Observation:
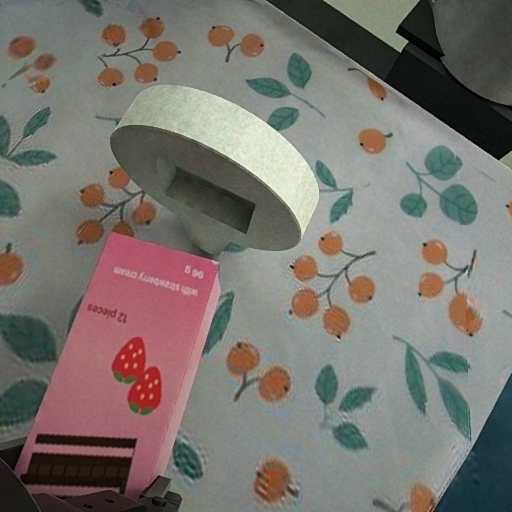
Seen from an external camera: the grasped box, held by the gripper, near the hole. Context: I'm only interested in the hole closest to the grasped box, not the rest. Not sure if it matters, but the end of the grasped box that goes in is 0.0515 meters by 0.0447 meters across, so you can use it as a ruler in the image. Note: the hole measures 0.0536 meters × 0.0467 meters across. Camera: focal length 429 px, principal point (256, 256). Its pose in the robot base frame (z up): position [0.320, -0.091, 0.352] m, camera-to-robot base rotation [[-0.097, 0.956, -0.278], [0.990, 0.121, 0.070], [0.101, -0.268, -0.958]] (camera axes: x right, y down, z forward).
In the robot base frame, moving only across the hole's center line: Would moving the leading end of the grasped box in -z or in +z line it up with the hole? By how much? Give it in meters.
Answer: -z, 0.0053 m

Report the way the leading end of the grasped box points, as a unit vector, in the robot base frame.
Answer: [-0.98, 0.18, 0.00]

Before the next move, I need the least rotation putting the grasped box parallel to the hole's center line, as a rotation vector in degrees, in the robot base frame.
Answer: [0, 0, -9]

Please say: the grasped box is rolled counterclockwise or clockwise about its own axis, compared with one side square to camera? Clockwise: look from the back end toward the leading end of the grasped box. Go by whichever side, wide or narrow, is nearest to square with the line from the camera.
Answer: Counterclockwise

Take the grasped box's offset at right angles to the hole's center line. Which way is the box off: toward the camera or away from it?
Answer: Toward the camera, 5.4 mm.

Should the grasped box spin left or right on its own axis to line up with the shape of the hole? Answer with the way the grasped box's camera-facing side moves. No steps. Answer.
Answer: Right

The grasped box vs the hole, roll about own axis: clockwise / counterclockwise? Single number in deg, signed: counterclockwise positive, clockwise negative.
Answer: 5

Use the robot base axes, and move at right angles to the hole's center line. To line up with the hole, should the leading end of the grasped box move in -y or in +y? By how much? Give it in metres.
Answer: -y, 0.0011 m

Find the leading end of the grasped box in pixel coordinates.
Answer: (171, 258)

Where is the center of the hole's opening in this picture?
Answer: (204, 198)

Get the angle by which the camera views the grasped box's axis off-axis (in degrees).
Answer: 77°

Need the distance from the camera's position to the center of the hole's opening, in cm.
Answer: 22.9 cm

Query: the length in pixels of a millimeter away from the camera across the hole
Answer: 0.7

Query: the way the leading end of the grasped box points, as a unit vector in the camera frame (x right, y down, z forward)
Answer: [0.27, -0.92, 0.29]

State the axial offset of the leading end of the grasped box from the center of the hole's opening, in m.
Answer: 0.0376 m

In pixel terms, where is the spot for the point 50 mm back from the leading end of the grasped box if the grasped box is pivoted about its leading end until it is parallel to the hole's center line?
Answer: (119, 353)

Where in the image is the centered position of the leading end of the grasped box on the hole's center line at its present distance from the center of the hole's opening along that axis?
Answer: (170, 260)

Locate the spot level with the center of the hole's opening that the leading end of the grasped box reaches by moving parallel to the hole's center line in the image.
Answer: (206, 195)

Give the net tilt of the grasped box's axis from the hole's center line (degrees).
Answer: 9°
